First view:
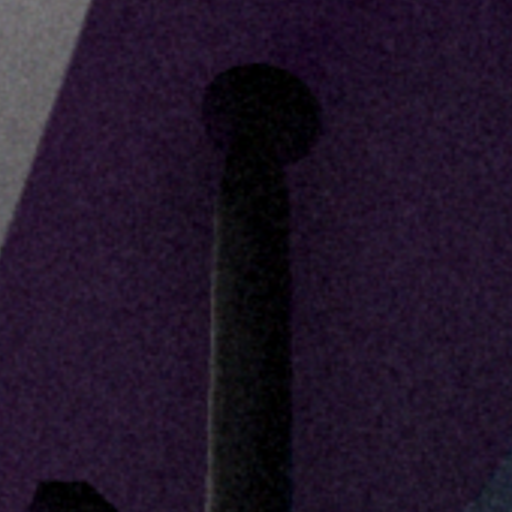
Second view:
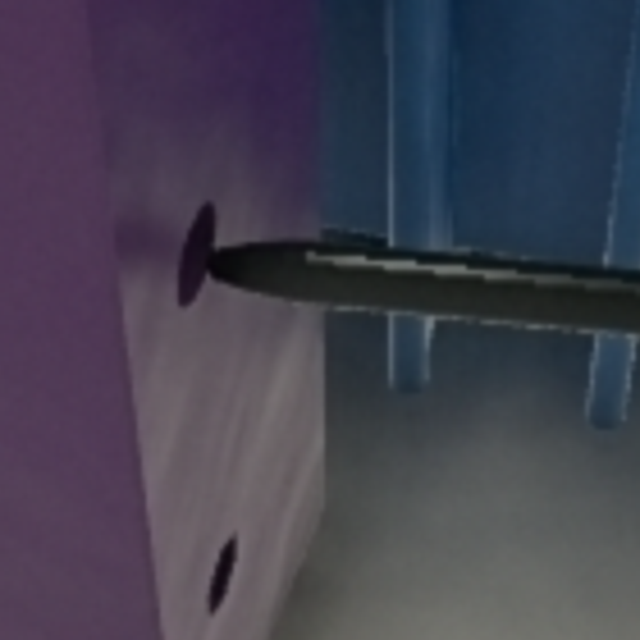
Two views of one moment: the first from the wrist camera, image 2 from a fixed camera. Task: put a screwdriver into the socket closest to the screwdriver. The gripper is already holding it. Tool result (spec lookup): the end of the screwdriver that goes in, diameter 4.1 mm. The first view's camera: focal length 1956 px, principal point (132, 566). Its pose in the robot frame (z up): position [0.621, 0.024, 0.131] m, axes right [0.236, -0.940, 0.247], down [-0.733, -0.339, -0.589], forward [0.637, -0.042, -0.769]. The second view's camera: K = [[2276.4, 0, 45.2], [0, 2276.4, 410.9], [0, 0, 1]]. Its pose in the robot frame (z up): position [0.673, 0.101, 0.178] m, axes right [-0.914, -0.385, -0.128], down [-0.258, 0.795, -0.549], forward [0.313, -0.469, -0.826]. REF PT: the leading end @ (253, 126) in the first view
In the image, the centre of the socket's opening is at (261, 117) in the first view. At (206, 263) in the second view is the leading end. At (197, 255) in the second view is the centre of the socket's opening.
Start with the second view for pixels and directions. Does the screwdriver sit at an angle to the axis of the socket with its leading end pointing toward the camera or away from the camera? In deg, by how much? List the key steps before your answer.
If it were straight, the screwdriver would be seen about 75° from end-on
It's seen about 83° from end-on
Its tail end leans 83 - 75 = 8° away from the camera, so its leading end points toward the camera
Answer: Toward, 8 degrees

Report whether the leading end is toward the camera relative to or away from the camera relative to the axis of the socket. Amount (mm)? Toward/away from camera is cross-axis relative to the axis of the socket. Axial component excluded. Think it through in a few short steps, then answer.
The second view: leading end at (206, 263), socket at (197, 255)
The first view: leading end at (253, 126), socket at (261, 117)
Let g be the gap along the axis, d the offset away from the second view's camera, and s the offset downward in the second view
s ≈ 0.4 mm
In the second view it looks 0.7 mm out along the axis: 0.96 g + 0.27 d = 0.7
In the first view it looks -0.3 mm across the axis (right is positive): 0.53 d - 0.85 s = -0.3
Solving: g = 0.7 mm, d = 0.1 mm
Answer: Away, 0.1 mm

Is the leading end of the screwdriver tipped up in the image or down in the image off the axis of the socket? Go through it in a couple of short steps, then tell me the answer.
Leading end at (206, 263)
20 mm back along its center line: (526, 292)
If it were straight, that would be at (515, 341)
The difference has a component of 50.8 px up in the image
At about 16.39 px/mm, that's 50.8 / 16.39 = 3.1 mm
Its tail end leans asin(3.1 / 20) = 9° that way, so its leading end points down in the image
Answer: Down
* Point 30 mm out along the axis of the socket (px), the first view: (136, 494)
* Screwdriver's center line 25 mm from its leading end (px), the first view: (250, 471)
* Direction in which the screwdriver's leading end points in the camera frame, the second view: [-0.98, -0.10, 0.18]
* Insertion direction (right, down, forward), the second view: [-0.91, -0.26, 0.31]
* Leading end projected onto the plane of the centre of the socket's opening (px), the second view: (196, 260)
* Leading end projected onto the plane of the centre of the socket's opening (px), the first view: (255, 119)
